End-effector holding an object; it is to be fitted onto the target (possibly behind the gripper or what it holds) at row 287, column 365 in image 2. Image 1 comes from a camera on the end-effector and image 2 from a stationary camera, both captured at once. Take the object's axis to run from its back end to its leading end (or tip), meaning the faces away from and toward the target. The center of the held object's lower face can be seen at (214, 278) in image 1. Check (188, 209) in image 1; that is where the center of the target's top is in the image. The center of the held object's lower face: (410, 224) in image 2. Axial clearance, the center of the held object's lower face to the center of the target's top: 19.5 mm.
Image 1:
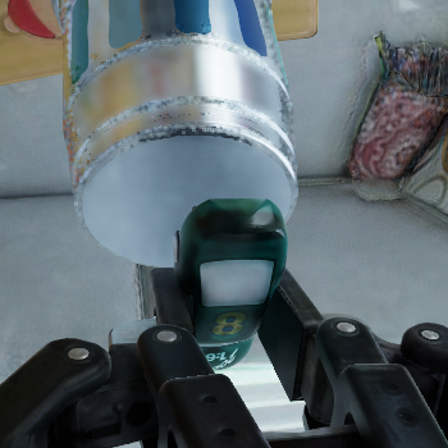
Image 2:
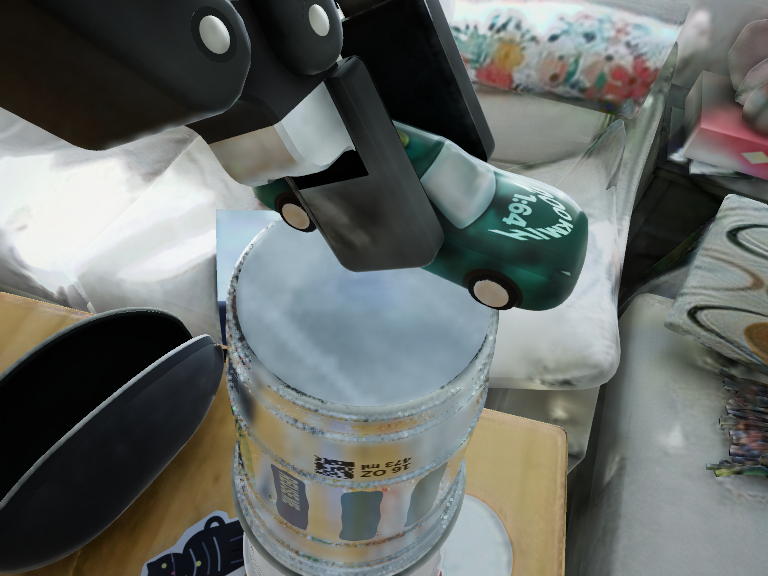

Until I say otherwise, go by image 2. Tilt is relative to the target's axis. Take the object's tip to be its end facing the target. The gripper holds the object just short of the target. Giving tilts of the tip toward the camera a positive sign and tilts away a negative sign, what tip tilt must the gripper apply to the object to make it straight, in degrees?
-2°

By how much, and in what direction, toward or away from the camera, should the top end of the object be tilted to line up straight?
2° toward the camera

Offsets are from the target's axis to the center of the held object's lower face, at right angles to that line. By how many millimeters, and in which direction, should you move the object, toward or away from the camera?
4 mm toward the camera

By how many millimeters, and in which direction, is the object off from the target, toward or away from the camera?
4 mm away from the camera

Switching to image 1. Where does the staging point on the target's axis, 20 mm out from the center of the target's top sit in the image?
(194, 267)

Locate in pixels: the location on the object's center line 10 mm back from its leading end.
(219, 309)

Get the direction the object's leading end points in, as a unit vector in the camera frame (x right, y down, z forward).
[-0.04, -0.80, 0.59]

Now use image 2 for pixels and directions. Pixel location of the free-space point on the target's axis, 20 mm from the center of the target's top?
(369, 231)

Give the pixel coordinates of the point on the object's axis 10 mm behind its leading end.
(415, 189)

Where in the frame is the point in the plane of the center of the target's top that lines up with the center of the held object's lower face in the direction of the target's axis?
(401, 279)

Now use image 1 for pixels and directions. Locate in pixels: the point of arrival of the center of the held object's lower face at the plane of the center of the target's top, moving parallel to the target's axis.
(207, 224)

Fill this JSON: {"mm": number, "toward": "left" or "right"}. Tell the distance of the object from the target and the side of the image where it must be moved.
{"mm": 5, "toward": "left"}

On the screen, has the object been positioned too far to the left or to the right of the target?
It has been positioned too far to the right.
